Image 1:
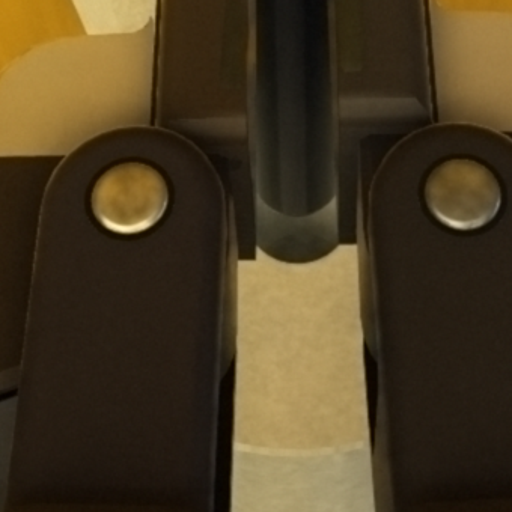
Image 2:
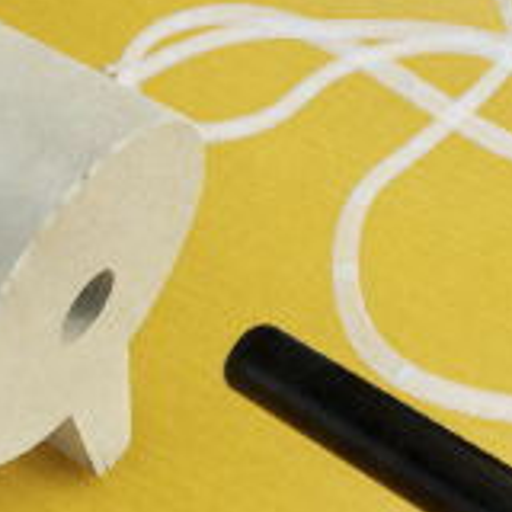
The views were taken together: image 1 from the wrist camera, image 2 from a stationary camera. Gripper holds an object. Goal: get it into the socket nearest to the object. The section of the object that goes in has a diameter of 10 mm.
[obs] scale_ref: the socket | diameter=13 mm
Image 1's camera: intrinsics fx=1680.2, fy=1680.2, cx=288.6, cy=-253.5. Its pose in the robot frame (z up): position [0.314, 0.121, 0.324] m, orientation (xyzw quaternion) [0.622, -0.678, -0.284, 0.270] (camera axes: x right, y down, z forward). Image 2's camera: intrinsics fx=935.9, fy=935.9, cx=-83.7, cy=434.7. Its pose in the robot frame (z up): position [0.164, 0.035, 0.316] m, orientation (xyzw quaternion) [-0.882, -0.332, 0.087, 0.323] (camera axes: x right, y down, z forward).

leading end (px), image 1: (297, 186)
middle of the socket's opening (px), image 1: (298, 215)
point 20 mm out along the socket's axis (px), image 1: (293, 130)
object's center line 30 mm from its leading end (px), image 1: (293, 33)
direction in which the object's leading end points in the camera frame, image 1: [0.02, 0.69, 0.72]
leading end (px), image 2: (235, 347)
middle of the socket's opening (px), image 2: (87, 307)
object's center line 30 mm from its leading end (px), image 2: (450, 480)
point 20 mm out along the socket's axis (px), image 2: (201, 379)
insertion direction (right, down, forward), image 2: [-0.73, -0.56, 0.39]
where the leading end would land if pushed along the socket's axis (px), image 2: (98, 264)
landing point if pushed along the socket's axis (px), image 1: (302, 280)
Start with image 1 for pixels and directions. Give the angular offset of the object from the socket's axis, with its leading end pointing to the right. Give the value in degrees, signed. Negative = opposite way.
-1
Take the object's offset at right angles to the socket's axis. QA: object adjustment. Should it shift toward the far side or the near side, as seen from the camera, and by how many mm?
Far side, 9 mm
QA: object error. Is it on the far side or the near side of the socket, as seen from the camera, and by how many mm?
Near side, 9 mm
